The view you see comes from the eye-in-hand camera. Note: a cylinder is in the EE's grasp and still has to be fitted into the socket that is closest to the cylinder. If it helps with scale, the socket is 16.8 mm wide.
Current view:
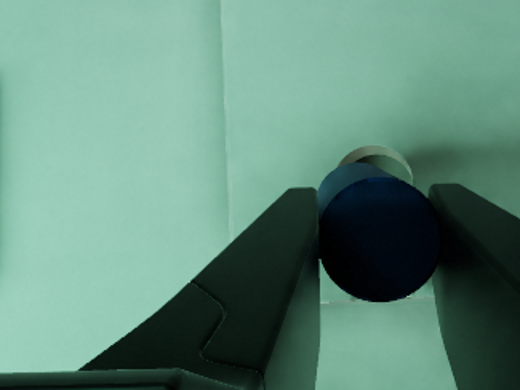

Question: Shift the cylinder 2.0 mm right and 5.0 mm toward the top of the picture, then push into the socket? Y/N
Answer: No. Tilt the cylinder's top 8° left and 9° toward the top of the picture, pivoting on its bottom. Then make that move, and push it straight in.

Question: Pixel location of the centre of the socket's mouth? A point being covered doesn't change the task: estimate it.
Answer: [372, 185]

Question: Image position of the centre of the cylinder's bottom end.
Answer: [357, 204]

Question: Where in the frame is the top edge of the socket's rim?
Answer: [372, 145]

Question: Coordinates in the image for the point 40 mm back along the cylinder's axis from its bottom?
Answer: [374, 231]

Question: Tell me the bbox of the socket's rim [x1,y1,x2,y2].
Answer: [332, 145, 413, 225]

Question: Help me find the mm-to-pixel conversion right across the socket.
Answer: 4.8

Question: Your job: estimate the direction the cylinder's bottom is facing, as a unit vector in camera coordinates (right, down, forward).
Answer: [0.00, -0.02, 1.00]

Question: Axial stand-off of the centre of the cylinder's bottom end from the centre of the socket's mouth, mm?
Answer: Hard to tell when looking along the axis: probably 12 to 29 mm. A look from the side would settle it.

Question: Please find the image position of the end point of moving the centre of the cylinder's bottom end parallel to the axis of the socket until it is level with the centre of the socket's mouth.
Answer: [363, 209]

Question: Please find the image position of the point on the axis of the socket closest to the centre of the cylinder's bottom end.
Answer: [367, 178]
